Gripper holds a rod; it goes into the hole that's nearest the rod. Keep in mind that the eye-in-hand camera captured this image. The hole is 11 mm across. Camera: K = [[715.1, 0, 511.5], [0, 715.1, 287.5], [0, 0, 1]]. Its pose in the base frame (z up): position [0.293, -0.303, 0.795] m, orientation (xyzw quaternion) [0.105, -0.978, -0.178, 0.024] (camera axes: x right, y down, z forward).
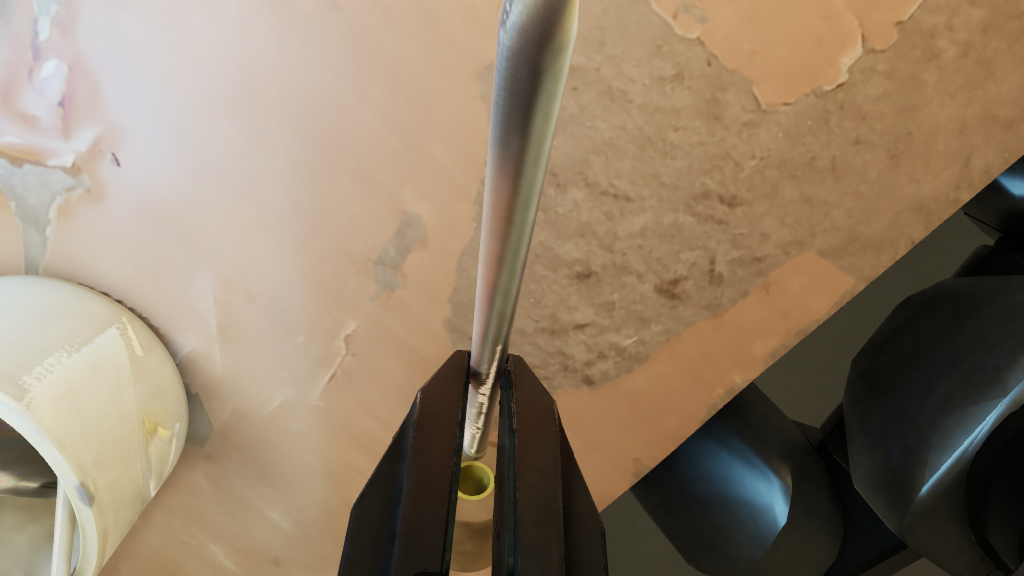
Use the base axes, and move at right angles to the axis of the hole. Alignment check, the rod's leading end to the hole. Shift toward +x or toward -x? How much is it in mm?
0 mm
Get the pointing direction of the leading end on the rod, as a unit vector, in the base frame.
[-0.08, 0.72, -0.69]
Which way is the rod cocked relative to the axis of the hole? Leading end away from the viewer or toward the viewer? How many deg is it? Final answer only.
away, 24°
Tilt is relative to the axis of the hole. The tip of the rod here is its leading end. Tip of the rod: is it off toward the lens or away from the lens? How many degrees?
Away from the lens, 24°
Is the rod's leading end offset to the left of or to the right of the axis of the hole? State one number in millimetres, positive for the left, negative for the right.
0
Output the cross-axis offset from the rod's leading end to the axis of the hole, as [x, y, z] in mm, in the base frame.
[-0.2, 0.5, 1.4]
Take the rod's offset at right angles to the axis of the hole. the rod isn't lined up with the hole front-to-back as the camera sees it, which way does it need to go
forward, toward the camera
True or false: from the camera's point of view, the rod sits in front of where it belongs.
False
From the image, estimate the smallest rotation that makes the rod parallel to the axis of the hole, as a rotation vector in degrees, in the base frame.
[23, 3, 0]
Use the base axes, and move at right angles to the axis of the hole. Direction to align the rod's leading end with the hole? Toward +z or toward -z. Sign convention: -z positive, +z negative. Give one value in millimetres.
-1
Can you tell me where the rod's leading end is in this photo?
(474, 448)
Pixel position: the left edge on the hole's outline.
(453, 478)
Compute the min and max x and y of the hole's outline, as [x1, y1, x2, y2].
[453, 464, 490, 496]
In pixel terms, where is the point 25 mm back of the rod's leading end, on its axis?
(478, 427)
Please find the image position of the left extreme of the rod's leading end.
(462, 447)
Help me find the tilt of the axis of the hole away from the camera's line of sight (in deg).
34°
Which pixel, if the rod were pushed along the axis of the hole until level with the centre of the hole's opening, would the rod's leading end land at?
(472, 475)
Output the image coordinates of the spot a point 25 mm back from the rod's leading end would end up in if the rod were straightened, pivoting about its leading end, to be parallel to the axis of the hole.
(480, 392)
